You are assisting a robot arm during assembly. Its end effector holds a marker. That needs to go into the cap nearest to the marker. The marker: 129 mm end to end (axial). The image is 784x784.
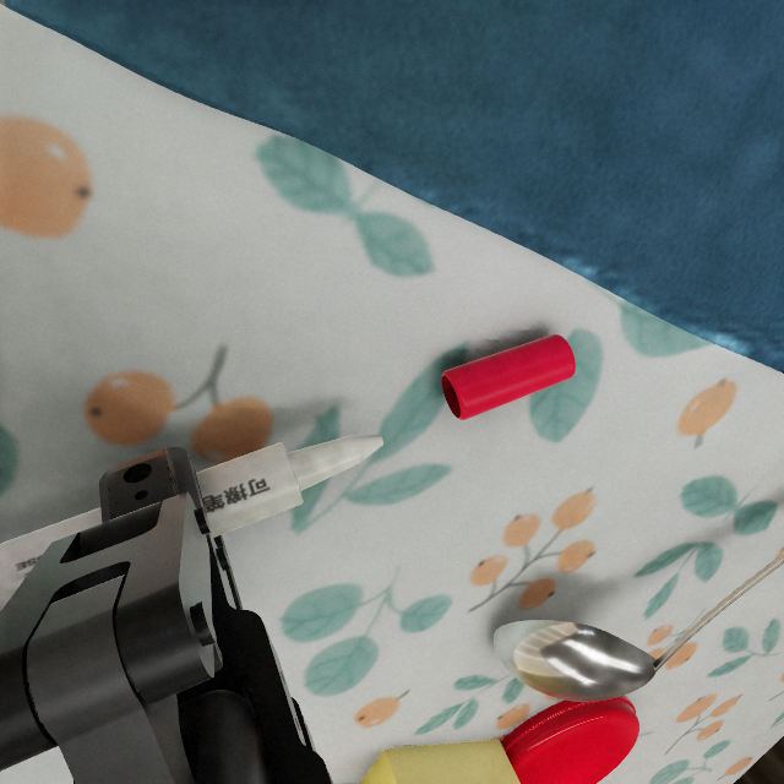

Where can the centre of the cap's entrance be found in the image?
(450, 396)
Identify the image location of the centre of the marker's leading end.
(381, 439)
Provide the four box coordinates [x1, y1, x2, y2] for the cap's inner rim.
[441, 375, 460, 418]
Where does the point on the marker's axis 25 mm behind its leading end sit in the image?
(296, 471)
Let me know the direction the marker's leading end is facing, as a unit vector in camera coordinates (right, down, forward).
[0.92, -0.33, 0.22]
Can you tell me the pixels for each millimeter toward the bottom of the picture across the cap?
3.4
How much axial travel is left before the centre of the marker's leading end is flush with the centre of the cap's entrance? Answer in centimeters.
2.45 cm
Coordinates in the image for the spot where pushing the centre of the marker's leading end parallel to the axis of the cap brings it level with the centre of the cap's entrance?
(462, 409)
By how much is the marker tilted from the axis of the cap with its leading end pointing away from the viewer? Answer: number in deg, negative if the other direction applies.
3
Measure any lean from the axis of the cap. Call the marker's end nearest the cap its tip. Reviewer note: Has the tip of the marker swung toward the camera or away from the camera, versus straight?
The tip has swung 3° away from the camera.
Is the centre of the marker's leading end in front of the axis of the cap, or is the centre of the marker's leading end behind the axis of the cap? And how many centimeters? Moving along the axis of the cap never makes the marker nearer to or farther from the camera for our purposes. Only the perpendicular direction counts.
In front, 0.68 cm
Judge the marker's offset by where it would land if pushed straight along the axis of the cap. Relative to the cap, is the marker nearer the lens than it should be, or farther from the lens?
Nearer
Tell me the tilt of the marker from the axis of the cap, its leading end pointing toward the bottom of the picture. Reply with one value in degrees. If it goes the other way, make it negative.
0
